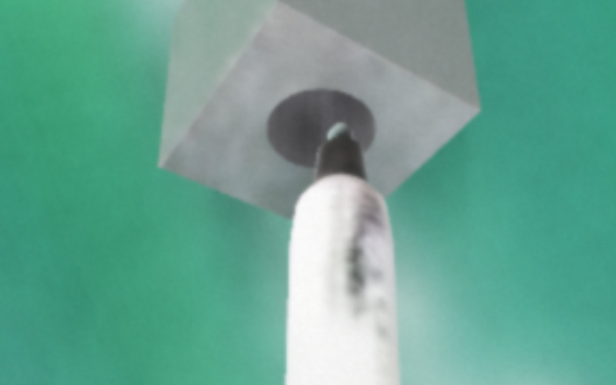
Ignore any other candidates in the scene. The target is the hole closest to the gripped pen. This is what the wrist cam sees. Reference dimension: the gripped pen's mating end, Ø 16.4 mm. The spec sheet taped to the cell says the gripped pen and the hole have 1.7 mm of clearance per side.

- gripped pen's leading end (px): (340, 126)
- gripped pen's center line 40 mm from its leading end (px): (342, 318)
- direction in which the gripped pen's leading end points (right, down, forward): [-0.01, -0.86, 0.51]
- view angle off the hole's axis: 45.4°
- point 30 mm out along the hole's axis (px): (323, 267)
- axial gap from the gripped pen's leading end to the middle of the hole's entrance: 2.5 mm
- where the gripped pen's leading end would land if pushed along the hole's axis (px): (340, 116)

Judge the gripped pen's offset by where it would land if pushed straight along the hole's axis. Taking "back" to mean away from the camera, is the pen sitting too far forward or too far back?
too far forward

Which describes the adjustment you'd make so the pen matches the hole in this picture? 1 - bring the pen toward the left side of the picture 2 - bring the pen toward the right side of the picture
1

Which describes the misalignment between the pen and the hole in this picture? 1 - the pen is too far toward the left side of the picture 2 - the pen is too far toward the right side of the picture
2

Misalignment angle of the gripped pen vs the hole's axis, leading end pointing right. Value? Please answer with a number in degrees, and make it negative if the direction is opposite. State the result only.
1.1
